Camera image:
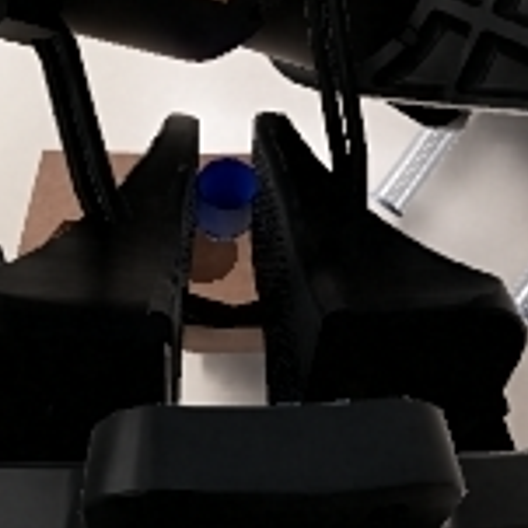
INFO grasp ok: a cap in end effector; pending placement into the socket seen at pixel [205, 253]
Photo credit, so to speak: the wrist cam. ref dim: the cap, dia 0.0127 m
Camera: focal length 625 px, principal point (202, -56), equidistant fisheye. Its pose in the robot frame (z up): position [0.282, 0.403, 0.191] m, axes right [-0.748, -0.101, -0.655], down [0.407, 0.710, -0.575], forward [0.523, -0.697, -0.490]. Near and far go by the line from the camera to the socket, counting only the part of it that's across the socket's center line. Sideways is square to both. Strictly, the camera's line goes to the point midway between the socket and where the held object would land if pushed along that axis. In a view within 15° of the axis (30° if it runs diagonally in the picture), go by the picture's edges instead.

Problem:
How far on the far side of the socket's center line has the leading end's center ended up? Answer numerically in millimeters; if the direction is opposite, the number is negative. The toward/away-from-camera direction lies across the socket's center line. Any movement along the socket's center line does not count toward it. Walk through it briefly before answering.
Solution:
Leading end at (223, 220), socket at (205, 253)
Gap along the axis ≈ 40.5 mm
Pushed straight in, it lands at (252, 270)
Its miss has a component of 39.5 px nearer to the camera
Scale that way ≈ 3.44 px/mm
Offset = 39.5 / 3.44 = 11.5 mm
So: -11.5
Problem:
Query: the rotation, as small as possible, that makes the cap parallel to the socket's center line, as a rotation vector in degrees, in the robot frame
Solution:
[-6, 13, -4]
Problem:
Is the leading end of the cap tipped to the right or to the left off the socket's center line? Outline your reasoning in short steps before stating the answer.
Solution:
Leading end at (223, 220)
10 mm back along its center line: (226, 198)
If it were straight, that would be at (214, 203)
The difference has a component of 12.8 px to the right
At about 5.12 px/mm, that's 12.8 / 5.12 = 2.5 mm
Its tail end leans asin(2.5 / 10) = 14° that way, so its leading end points to the left
So: left
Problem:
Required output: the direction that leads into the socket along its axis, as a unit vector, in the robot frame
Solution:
[0.48, 0.00, -0.88]
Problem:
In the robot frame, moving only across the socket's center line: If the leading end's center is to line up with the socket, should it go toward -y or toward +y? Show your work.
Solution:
Move to the right ≈ -7.8 mm, along [-0.71, -0.59, -0.39]
Move further from the camera ≈ 11.5 mm, along [0.51, -0.81, 0.28]
y: -7.8 × -0.59 + 11.5 × -0.81 = -4.7 mm
So: -y
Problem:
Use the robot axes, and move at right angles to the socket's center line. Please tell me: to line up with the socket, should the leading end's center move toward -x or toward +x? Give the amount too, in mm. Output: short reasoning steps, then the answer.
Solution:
Move to the right ≈ -7.8 mm, along [-0.71, -0.59, -0.39]
Move further from the camera ≈ 11.5 mm, along [0.51, -0.81, 0.28]
x: -7.8 × -0.71 + 11.5 × 0.51 = 11.4 mm
So: +x, 11.4 mm
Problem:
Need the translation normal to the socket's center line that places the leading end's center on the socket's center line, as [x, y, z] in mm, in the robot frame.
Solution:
[11.4, -4.7, 6.3]
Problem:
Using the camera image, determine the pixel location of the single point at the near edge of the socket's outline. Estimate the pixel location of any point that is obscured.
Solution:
(222, 278)
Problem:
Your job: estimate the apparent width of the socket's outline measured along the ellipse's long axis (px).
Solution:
64 px
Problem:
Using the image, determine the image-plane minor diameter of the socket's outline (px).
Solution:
58 px
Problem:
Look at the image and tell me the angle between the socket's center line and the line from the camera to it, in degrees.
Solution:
21°
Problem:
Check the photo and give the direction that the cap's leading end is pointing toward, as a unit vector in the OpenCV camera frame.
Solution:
[-0.02, 0.78, 0.62]
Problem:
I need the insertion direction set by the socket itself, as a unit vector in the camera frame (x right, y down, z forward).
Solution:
[0.21, 0.70, 0.68]
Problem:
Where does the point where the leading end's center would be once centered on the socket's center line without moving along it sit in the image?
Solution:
(166, 199)
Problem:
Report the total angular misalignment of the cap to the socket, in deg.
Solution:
15°
